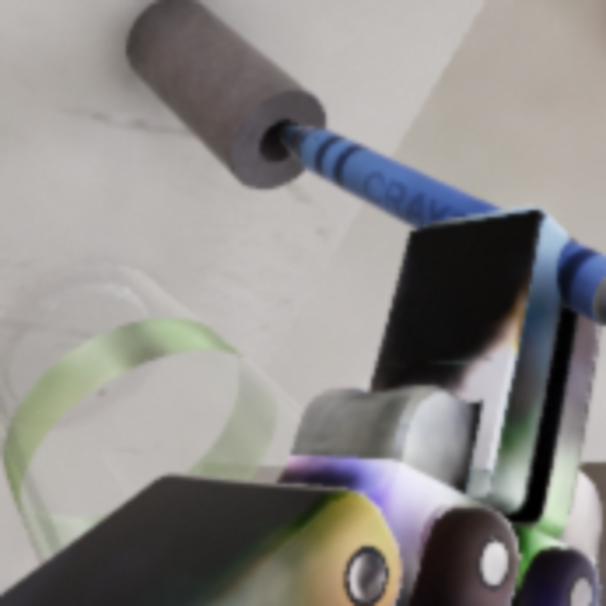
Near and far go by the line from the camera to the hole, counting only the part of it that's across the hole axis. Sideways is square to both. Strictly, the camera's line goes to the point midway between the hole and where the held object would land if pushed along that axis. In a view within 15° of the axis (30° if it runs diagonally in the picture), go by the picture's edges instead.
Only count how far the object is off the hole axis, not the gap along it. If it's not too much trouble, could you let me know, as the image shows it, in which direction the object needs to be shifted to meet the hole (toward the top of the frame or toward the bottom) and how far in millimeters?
Toward the bottom of the frame, 2 mm

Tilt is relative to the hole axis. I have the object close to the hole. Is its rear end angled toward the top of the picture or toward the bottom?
Top

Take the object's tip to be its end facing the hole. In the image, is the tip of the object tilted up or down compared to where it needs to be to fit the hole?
down

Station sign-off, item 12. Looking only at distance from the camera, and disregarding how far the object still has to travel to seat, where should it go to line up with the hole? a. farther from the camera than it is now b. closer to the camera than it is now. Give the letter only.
a

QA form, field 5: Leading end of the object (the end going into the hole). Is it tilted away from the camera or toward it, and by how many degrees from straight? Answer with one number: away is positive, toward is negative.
13°

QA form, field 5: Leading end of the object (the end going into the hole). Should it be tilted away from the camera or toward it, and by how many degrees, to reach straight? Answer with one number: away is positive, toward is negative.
-13°

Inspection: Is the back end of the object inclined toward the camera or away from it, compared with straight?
The back end is inclined 13° toward the camera.
